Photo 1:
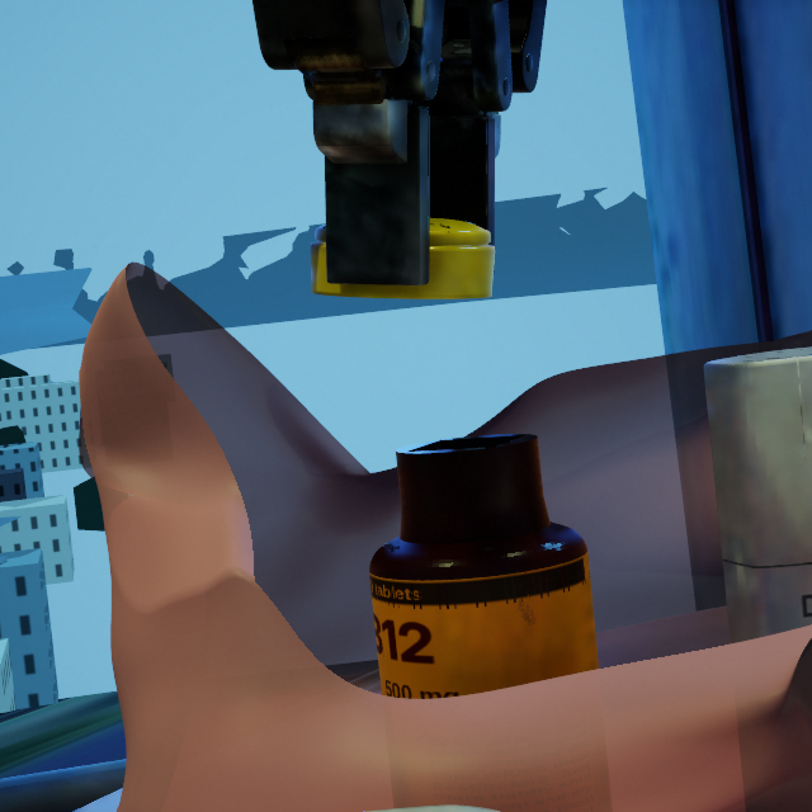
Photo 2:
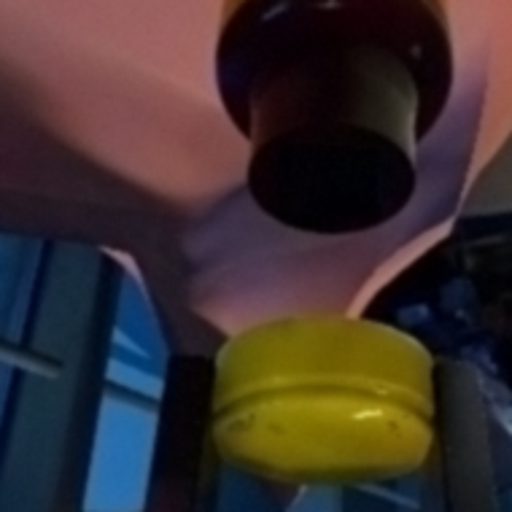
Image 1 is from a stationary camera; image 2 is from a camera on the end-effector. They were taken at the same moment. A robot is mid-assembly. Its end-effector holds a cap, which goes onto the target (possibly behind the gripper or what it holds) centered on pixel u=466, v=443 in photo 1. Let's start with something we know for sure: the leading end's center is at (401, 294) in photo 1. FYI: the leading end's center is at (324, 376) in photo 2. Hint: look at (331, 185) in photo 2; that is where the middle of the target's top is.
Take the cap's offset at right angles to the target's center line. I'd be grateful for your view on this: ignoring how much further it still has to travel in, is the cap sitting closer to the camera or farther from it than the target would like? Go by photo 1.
farther
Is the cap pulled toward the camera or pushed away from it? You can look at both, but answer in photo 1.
pushed
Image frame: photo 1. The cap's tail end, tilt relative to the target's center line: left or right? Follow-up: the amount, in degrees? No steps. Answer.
7° right
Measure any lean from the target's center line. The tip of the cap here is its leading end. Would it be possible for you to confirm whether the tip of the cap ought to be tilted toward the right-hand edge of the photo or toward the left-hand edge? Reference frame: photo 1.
It ought to be tilted toward the right-hand edge.
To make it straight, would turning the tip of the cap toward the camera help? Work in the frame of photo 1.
Yes
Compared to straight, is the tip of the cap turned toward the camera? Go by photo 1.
No
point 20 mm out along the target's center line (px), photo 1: (457, 353)
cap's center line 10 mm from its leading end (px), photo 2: (323, 426)
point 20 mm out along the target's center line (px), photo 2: (328, 276)
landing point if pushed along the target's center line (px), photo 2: (328, 222)
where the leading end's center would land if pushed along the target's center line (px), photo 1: (417, 446)
